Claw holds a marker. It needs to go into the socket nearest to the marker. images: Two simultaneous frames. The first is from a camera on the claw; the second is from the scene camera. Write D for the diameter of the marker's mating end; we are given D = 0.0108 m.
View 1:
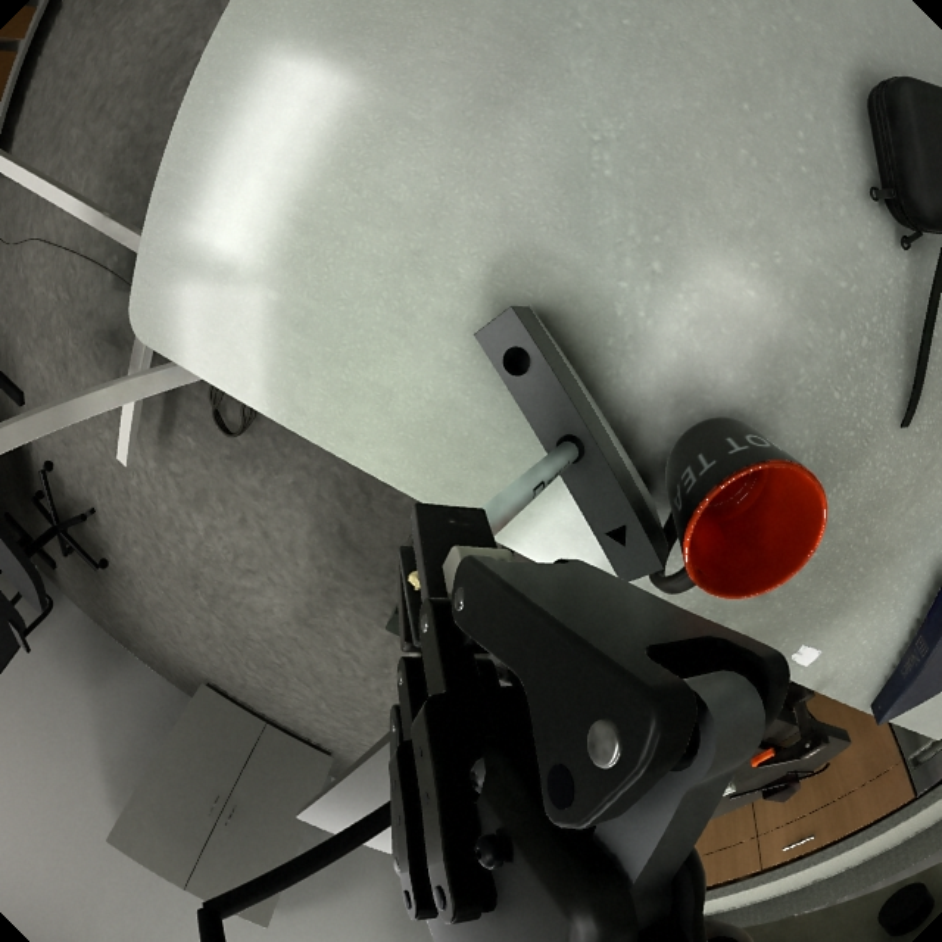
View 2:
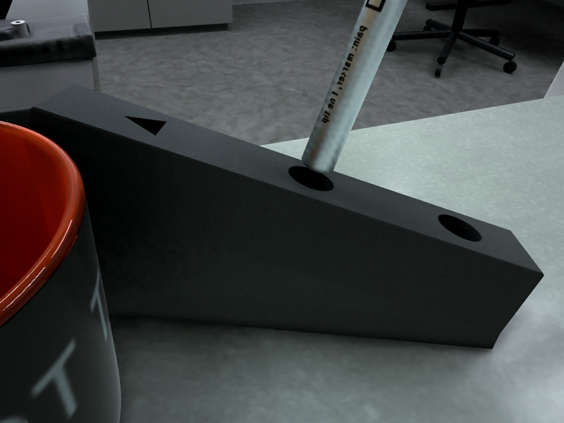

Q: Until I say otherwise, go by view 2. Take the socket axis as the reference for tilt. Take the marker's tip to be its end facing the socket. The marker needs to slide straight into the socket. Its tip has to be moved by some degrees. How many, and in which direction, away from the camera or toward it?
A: 3 degrees, away from the camera.
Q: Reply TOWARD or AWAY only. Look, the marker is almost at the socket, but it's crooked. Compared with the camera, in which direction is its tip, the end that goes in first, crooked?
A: TOWARD
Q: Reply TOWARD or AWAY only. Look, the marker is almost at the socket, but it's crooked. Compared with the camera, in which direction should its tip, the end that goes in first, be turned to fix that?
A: AWAY
